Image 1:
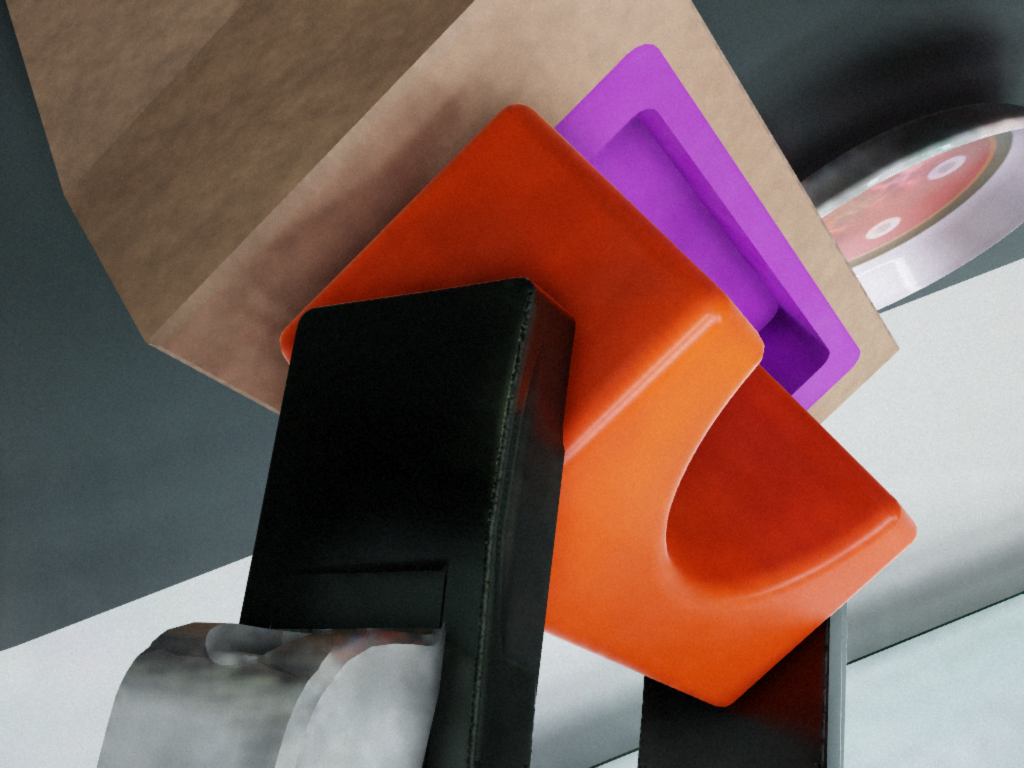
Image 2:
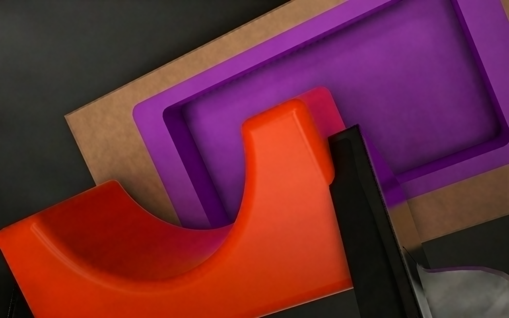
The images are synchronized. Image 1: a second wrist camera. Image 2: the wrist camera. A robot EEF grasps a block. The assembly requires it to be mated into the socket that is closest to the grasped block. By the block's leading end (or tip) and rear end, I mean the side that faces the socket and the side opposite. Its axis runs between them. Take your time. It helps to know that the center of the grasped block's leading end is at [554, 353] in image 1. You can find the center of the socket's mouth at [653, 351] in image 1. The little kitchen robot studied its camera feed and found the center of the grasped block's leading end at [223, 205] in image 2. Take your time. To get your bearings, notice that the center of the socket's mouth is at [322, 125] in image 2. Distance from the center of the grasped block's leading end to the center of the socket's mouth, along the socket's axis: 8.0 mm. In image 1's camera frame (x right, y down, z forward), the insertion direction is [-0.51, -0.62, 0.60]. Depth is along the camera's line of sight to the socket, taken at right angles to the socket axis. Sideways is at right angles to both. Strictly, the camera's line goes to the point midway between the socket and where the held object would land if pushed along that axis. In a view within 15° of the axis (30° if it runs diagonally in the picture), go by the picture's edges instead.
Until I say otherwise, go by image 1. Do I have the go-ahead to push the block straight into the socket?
No. Move the block 8 mm right and 24 mm farther from the camera. Then slide it straight in.
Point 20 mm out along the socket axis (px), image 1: [757, 458]
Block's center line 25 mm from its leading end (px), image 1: [697, 522]
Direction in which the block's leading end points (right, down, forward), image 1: [-0.50, -0.63, 0.60]
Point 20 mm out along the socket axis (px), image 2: [306, 139]
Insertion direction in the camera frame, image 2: [0.26, -0.18, 0.95]
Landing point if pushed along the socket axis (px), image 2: [234, 196]
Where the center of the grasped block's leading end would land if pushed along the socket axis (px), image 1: [514, 309]
